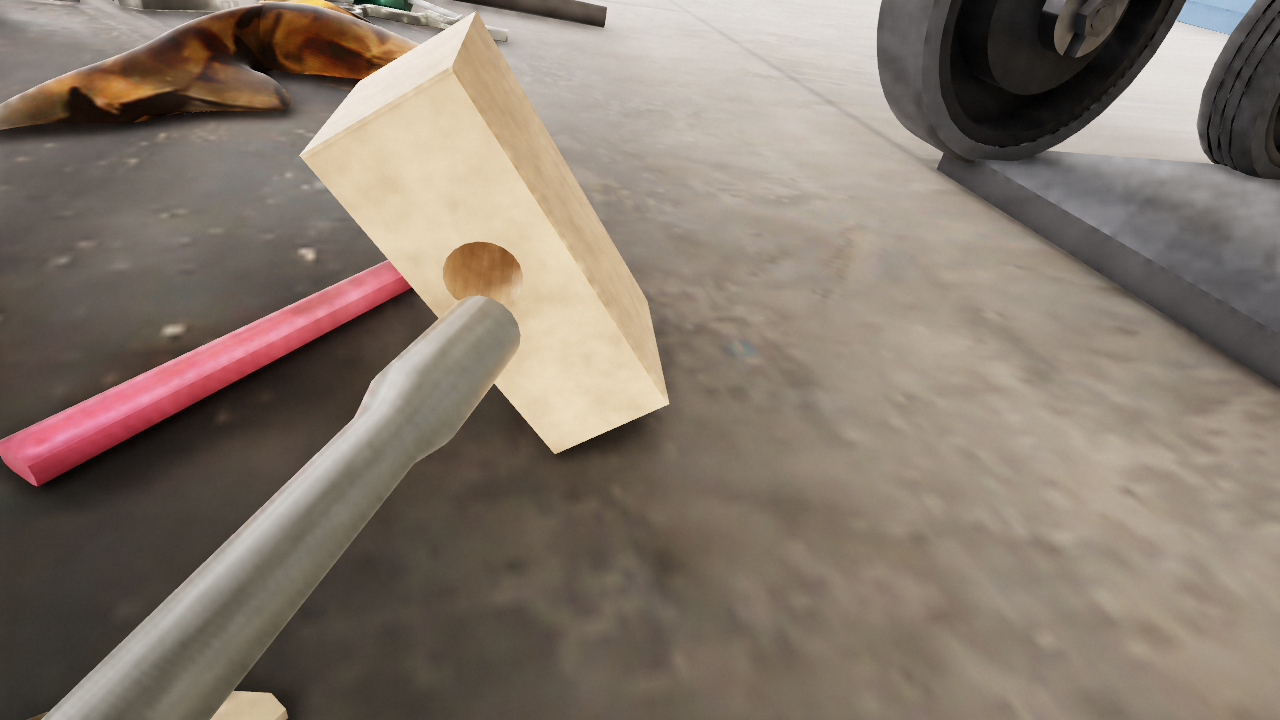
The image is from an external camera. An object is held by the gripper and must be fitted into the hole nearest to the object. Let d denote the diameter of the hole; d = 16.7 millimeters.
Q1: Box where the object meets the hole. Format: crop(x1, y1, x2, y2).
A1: crop(270, 120, 700, 550)
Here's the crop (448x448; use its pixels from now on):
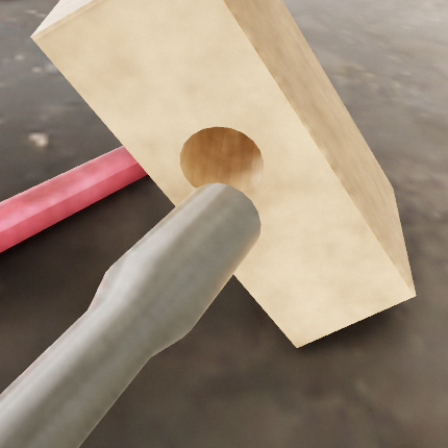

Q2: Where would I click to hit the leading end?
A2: (222,220)

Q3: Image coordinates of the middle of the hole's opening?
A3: (222,163)

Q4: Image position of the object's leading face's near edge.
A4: (229,185)

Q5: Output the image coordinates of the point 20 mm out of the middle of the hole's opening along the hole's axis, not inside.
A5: (213,219)

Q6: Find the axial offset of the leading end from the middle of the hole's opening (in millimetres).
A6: 23.2

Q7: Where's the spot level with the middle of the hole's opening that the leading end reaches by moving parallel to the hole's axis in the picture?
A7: (231,155)

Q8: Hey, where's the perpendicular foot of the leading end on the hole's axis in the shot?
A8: (211,229)

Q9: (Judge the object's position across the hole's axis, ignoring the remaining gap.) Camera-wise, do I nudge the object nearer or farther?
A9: farther

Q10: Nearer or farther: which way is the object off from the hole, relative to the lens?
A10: Nearer

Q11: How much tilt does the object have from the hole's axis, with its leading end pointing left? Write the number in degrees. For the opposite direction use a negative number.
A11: -18

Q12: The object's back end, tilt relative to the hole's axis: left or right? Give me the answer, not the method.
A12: left

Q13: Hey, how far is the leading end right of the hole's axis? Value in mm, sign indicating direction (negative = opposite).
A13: 1.6

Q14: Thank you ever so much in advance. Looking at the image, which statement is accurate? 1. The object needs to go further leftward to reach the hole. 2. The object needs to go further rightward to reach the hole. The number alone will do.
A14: 1

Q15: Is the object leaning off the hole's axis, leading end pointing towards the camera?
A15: no

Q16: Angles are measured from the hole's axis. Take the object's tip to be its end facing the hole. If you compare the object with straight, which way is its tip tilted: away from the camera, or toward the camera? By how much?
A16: Away from the camera, 6 degrees
